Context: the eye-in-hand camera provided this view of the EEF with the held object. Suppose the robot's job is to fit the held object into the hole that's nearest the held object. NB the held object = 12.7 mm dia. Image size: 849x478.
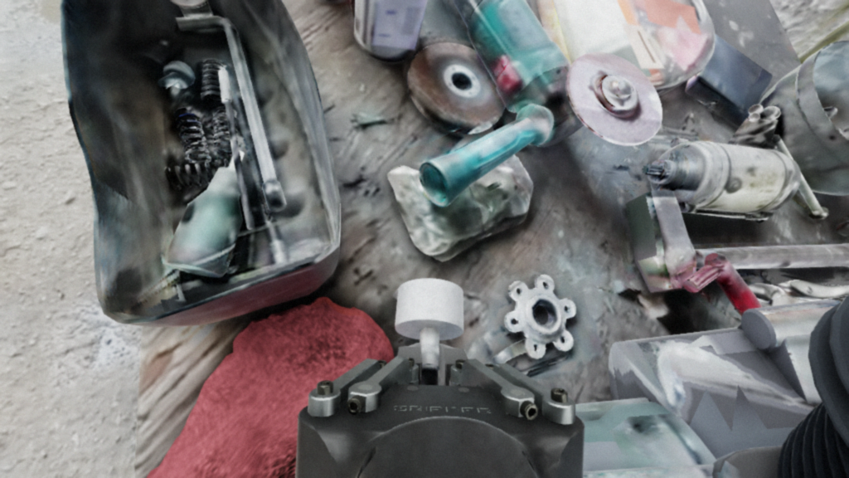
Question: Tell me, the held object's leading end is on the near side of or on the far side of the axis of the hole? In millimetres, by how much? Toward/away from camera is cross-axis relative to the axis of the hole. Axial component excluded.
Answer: Can't tell exactly from this view: probably between 13.0 mm to the near side and 3.0 mm to the near side. I'd look again from closer, or from another side.
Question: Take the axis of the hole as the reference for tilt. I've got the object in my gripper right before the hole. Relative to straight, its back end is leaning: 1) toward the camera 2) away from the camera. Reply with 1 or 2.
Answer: 1
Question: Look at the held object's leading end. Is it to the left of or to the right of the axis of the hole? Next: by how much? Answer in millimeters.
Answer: Right, 0.4 mm
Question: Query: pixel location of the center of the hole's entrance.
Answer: (429, 331)
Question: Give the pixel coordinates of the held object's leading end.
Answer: (429, 331)
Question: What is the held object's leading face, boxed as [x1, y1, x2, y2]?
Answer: [420, 325, 438, 336]
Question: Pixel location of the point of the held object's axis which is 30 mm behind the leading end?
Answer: (429, 373)
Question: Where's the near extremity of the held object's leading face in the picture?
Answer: (429, 325)
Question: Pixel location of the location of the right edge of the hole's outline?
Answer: (438, 331)
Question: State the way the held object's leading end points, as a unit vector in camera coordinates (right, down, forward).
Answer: [0.02, -0.66, 0.75]
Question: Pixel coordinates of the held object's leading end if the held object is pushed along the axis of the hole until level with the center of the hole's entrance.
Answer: (429, 328)
